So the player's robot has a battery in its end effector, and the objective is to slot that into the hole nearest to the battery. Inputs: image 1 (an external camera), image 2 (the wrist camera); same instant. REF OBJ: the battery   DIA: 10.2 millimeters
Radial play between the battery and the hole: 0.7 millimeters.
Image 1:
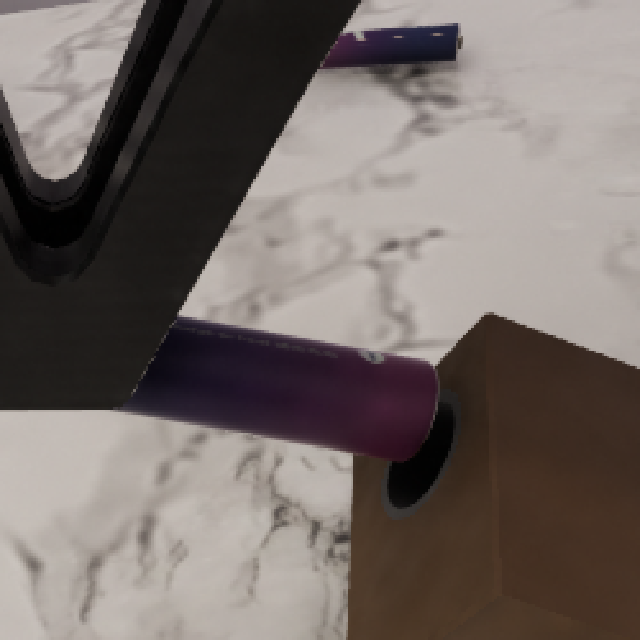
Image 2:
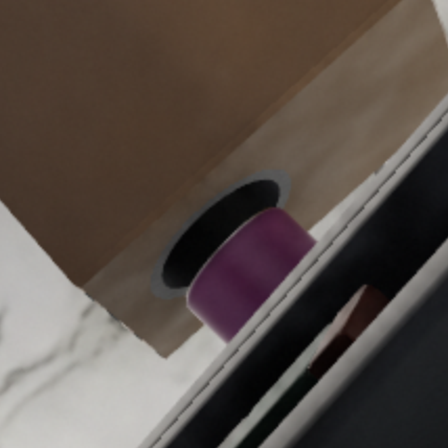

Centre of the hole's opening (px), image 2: (221, 234)
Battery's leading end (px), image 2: (227, 251)
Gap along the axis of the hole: 3.2 mm
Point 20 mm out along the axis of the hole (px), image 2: (390, 421)
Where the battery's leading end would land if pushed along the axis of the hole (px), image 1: (448, 423)
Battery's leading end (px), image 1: (419, 412)

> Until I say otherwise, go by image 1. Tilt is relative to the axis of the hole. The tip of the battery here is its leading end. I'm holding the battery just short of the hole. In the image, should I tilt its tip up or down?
Down

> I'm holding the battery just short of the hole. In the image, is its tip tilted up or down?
Up
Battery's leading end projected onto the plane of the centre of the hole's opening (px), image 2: (201, 221)
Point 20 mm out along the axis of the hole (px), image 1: (241, 391)
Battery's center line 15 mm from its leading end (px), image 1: (272, 386)

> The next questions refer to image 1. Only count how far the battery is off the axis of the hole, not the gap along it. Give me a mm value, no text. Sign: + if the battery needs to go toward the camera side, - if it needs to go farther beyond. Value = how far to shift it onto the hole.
-2.9

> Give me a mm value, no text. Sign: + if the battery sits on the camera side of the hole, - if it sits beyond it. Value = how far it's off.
2.9

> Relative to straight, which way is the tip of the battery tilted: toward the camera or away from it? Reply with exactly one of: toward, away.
toward

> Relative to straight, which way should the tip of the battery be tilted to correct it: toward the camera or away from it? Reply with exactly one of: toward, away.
away
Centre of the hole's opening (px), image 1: (419, 454)

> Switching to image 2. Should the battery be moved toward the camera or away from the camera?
away from the camera

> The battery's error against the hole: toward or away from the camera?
Toward

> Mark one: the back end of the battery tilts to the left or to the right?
right

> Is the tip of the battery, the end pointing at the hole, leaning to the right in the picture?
No
